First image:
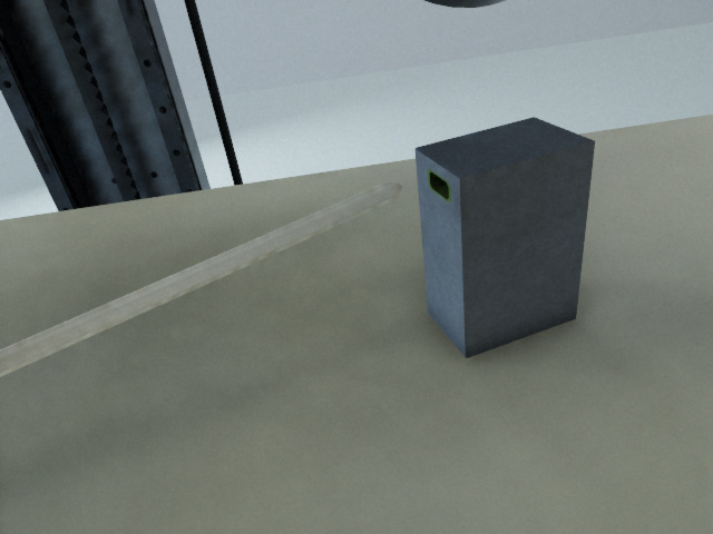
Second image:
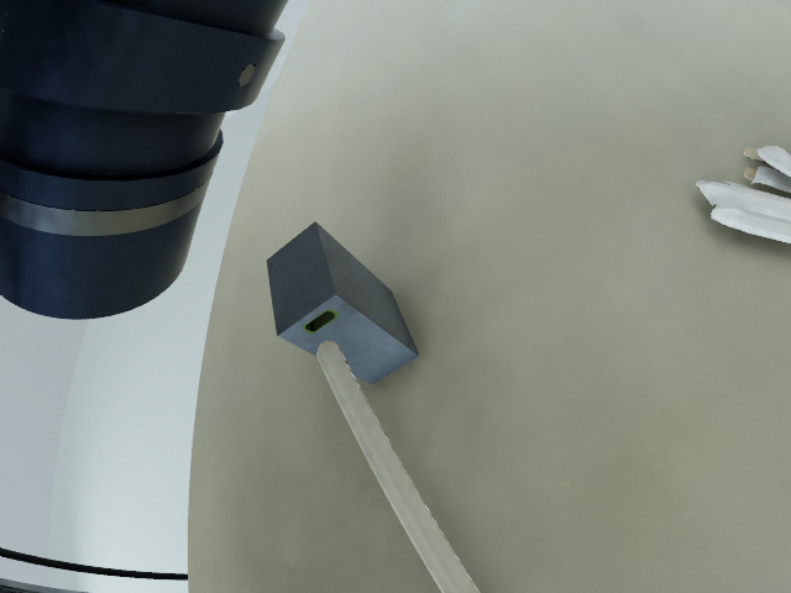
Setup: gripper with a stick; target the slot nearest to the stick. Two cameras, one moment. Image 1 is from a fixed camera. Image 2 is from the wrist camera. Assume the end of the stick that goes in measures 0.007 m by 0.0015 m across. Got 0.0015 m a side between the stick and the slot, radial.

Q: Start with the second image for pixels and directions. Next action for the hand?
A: Swing the stick's rear end 9° left, pivoting on its leading end. Twist it 6° counterclockwise, as seen from its rear end. Shift the stick 0.3 cm farther from the camera. Then push it straight in.
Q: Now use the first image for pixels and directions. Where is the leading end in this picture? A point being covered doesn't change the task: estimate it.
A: (399, 186)
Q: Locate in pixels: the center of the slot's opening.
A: (438, 185)
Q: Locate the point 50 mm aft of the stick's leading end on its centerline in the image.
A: (200, 274)
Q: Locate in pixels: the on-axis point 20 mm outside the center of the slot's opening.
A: (363, 206)
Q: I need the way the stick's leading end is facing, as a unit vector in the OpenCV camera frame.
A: [0.86, -0.41, 0.29]
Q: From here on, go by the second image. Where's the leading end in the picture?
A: (323, 343)
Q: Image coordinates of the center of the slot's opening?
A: (320, 321)
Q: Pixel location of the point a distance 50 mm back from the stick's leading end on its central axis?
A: (407, 503)
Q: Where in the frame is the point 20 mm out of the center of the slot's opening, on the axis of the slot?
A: (334, 375)
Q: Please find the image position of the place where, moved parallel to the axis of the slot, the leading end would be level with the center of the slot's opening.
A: (316, 315)
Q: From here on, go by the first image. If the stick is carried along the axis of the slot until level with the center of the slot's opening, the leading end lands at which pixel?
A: (440, 175)
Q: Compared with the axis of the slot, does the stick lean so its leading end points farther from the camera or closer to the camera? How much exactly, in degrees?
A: farther, 5°
